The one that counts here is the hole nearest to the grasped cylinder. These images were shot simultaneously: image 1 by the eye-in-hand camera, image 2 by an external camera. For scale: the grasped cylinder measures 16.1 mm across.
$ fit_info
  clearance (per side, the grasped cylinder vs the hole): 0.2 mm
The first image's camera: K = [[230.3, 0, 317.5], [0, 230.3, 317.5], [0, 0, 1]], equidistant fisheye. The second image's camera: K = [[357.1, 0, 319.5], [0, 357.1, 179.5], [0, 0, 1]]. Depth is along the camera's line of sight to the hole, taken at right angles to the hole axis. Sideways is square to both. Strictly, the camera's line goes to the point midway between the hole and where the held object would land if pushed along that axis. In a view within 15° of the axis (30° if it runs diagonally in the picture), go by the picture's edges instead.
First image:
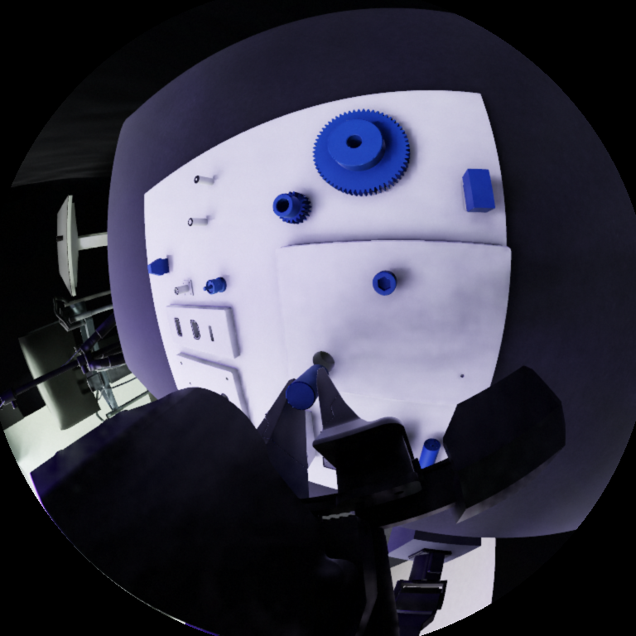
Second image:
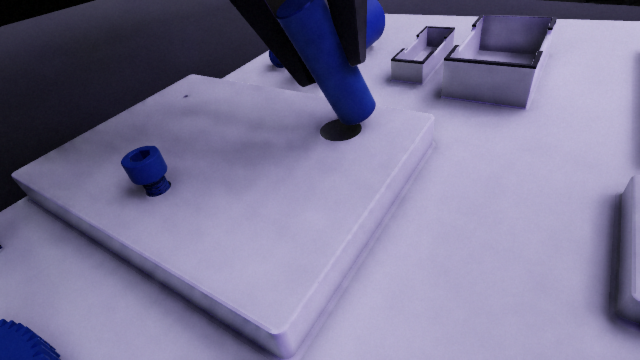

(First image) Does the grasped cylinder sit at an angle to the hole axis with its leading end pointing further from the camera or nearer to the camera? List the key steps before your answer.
If it were straight, the grasped cylinder would be seen about 39° from end-on
It's seen about 17° from end-on
Its rear end leans 39 - 17 = 22° nearer to the camera, so its leading end points further from the camera
Answer: Further
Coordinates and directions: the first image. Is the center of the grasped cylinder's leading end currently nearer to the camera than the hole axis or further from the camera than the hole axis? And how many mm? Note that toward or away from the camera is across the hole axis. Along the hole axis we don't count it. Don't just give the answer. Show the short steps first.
The first image: leading end at [318, 375], hole at [323, 362]
The second image: leading end at [357, 111], hole at [340, 129]
Let g be the gap along the axis, d the offset away from the first image's camera, and s the offset to the right in the first image
s ≈ 3.0 mm
In the first image it looks 9.7 mm out along the axis: 0.58 g + 0.81 d - 0.01 s = 9.7
In the second image it looks 6.3 mm out along the axis: 0.85 g + 0.17 d + 0.49 s = 6.3
Solving: g = 3.8 mm, d = 9.3 mm
Answer: Further, 9.3 mm
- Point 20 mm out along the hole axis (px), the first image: [311, 375]
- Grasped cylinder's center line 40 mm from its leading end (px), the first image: [304, 391]
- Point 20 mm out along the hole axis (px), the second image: [335, 83]
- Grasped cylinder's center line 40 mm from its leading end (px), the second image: [310, 26]
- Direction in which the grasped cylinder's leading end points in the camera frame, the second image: [0.47, 0.59, 0.66]
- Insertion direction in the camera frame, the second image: [0.14, 0.76, 0.63]
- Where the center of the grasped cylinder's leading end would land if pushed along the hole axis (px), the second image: [358, 119]
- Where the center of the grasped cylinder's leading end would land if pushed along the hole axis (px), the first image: [320, 372]
